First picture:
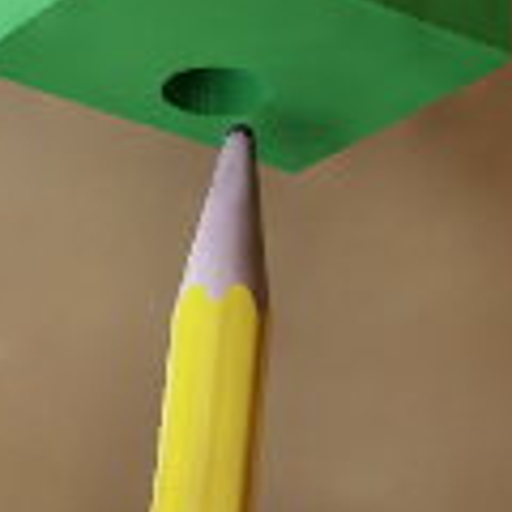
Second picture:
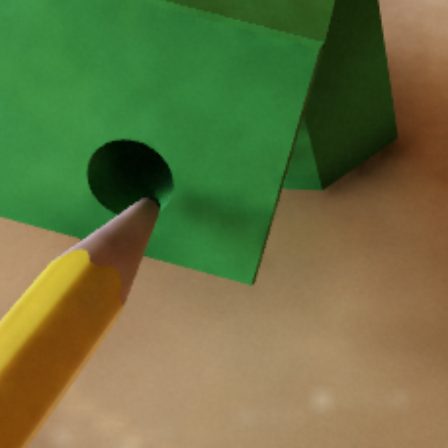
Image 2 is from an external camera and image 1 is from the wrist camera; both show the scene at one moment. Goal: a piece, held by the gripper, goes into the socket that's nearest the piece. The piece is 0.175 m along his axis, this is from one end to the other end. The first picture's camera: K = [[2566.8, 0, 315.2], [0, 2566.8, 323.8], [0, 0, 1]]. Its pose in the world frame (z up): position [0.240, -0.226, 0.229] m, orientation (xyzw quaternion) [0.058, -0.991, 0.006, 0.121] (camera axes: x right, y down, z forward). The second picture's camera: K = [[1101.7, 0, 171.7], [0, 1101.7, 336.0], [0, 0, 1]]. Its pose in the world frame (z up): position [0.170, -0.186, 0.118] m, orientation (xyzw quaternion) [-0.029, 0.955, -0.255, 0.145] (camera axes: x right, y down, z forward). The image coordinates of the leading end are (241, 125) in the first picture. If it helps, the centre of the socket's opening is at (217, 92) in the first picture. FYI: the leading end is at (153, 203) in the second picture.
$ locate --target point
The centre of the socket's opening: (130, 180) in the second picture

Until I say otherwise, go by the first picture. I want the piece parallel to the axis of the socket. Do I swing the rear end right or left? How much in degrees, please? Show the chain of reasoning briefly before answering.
Leading end at (241, 125)
20 mm back along its center line: (215, 357)
If it were straight, that would be at (232, 377)
The difference has a component of 18.0 px left
At about 13.96 px/mm, that's 18.0 / 13.96 = 1.3 mm
Its rear end leans asin(1.3 / 20) = 4° that way, so its leading end points right
So: Right, 4°
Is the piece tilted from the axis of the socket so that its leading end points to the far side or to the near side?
Far side
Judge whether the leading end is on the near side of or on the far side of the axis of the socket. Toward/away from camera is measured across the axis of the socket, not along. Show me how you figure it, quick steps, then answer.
The first picture: leading end at (241, 125), socket at (217, 92)
The second picture: leading end at (153, 203), socket at (130, 180)
Let g be the gap along the axis, d the offset away from the first picture's camera, and s the offset to the right in the first picture
s ≈ 2.0 mm
In the first picture it looks 2.4 mm out along the axis: 0.9 g + 0.43 d = 2.4
In the second picture it looks 2.8 mm across the axis (right is positive): 0.71 d + 0.7 s = 2.8
Solving: g = 1.7 mm, d = 2.0 mm
So: Far side
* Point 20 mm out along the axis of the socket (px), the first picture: (206, 344)
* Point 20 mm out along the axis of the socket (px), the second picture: (69, 318)
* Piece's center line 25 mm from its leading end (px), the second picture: (37, 352)
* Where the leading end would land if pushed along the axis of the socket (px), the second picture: (157, 192)
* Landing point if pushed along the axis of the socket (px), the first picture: (242, 104)
